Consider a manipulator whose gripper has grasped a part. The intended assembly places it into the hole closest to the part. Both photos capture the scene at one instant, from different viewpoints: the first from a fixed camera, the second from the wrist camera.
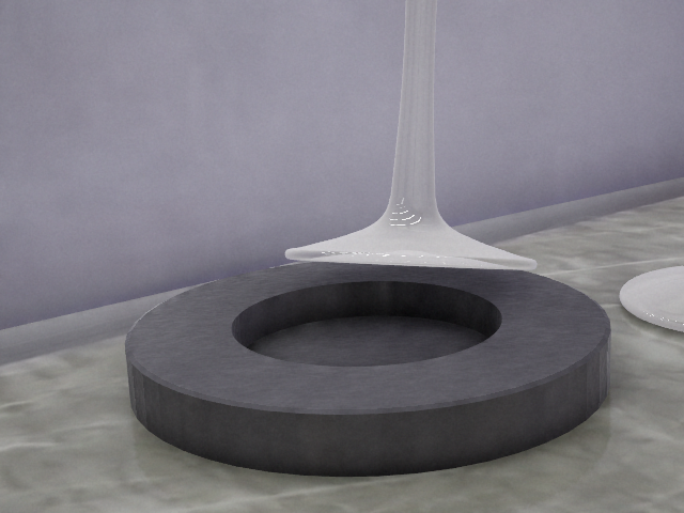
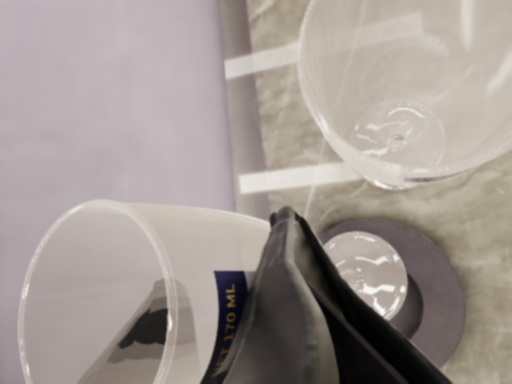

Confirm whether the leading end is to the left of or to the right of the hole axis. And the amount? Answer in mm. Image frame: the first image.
12 mm right
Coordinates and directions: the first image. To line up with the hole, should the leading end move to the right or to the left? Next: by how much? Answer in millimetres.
12 mm left
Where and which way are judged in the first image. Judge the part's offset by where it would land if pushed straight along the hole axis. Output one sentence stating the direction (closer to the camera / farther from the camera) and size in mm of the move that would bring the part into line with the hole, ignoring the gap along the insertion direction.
Move it 18 mm closer to the camera.
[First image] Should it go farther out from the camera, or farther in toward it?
Farther in toward the camera, 18 mm.
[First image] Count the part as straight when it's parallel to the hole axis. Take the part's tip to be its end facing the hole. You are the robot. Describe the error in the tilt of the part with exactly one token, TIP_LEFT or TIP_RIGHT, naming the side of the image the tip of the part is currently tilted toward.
TIP_LEFT
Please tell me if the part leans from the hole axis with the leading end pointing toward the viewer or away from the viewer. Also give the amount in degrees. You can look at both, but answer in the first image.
15° toward
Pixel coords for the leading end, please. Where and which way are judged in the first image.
(410, 264)
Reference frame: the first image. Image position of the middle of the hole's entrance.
(366, 319)
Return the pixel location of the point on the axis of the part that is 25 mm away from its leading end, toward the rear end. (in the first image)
(414, 170)
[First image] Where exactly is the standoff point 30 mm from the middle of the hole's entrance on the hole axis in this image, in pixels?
(361, 203)
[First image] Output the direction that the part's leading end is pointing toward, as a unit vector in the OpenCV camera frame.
[-0.05, 1.00, 0.01]
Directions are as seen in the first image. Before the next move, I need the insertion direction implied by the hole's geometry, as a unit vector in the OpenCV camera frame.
[0.04, 0.96, 0.26]
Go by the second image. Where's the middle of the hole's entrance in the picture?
(372, 303)
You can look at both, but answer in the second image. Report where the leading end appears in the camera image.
(357, 278)
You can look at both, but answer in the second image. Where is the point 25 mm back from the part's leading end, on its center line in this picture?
(347, 279)
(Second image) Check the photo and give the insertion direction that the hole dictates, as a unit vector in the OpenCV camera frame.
[0.33, -0.04, 0.94]
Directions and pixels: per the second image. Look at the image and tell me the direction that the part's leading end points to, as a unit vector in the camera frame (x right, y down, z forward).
[0.49, 0.17, 0.86]
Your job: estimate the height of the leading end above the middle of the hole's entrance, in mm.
9
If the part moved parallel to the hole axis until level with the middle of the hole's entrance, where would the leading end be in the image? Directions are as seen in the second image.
(358, 275)
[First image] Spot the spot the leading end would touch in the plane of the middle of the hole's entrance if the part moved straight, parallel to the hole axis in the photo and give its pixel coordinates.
(411, 296)
